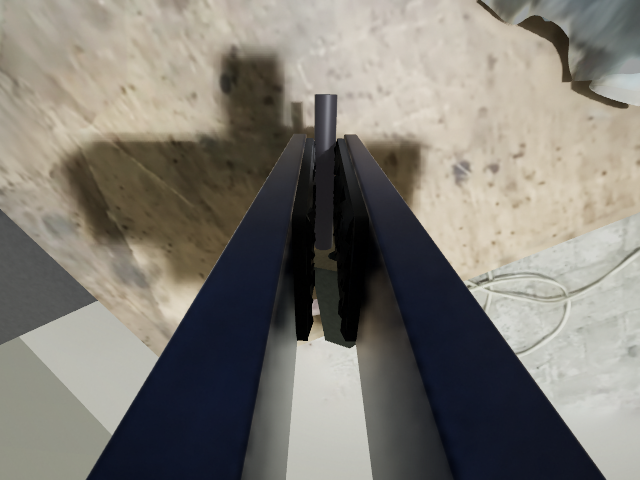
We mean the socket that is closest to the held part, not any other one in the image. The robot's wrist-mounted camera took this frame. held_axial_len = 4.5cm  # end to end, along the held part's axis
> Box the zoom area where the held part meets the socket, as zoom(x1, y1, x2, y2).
zoom(240, 160, 400, 320)
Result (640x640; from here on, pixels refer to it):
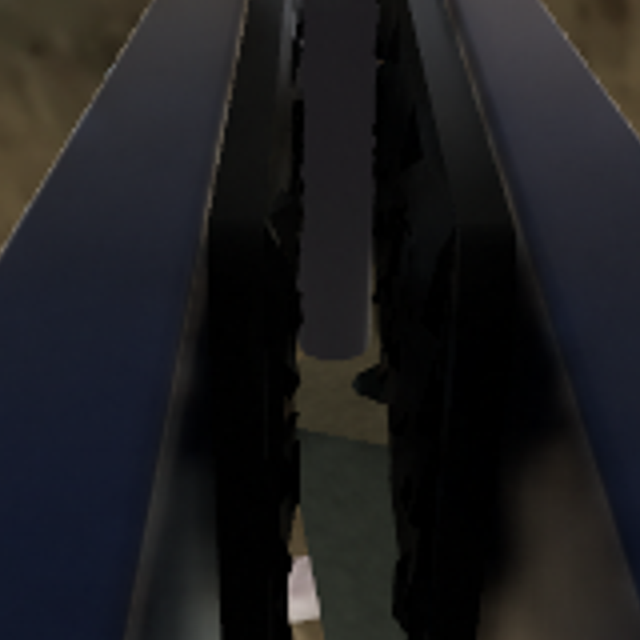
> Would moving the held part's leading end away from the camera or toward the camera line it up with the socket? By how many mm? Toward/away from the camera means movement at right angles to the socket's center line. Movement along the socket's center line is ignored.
away, 3.8 mm
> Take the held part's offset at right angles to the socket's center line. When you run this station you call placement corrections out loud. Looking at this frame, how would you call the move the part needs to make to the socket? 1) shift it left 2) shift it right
2
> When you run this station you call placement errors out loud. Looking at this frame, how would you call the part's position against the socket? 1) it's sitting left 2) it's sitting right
1
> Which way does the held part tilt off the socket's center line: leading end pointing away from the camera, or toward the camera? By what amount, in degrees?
away, 1°
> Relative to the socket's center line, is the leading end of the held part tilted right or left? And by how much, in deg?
left, 9°
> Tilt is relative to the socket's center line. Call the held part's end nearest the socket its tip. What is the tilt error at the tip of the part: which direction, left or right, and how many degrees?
Left, 9°
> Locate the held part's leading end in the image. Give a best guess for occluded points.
(333, 343)
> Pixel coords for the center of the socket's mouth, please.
(388, 380)
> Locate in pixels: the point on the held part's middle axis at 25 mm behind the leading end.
(338, 44)
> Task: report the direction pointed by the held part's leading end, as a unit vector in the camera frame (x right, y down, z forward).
[-0.01, 0.88, 0.47]
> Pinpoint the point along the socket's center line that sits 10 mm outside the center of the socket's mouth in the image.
(375, 279)
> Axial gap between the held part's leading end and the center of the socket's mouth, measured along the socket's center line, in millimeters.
6.6 mm
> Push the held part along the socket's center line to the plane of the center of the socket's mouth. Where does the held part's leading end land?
(344, 410)
